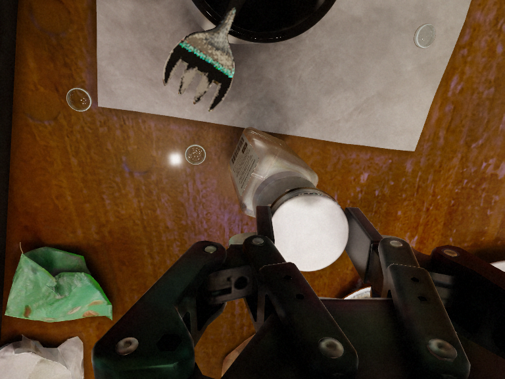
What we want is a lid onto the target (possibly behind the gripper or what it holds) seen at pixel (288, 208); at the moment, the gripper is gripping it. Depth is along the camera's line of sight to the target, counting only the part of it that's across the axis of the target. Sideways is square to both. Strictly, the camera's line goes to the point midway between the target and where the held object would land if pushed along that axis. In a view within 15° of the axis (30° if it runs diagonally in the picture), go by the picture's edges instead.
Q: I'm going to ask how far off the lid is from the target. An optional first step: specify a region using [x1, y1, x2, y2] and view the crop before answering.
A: [220, 130, 360, 270]
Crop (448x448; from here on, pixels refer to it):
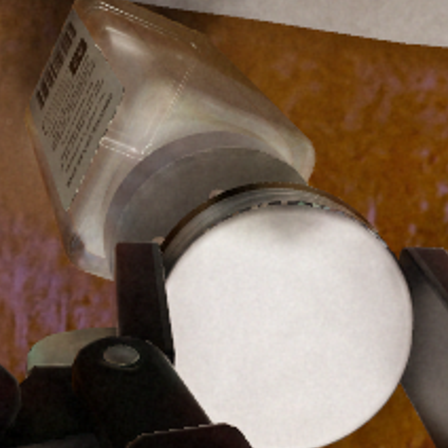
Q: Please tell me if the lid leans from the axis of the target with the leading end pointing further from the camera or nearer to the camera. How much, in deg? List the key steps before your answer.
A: If it were straight, the lid would be seen about 36° from end-on
It's seen about 19° from end-on
Its rear end leans 36 - 19 = 17° nearer to the camera, so its leading end points further from the camera
Final answer: further, 17 degrees
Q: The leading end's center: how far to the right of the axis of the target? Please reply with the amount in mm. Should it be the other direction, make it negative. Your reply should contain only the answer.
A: 2.3
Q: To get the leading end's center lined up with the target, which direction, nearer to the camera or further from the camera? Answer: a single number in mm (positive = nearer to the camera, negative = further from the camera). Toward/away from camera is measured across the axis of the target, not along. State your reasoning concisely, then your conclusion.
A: Leading end at (270,308), target at (219,251)
Gap along the axis ≈ 17.6 mm
Pushed straight on, it lands at (240,260)
Its miss has a component of 18.5 px further from the camera
Scale that way ≈ 4.62 px/mm
Offset = 18.5 / 4.62 = 4.0 mm
Final answer: 4.0
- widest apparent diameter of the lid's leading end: 259 px
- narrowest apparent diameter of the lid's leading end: 246 px
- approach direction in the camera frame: [-0.17, -0.40, 0.90]
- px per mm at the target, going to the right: 5.5
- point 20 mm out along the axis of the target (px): (252,305)
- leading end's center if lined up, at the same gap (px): (248,298)
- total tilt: 17 degrees
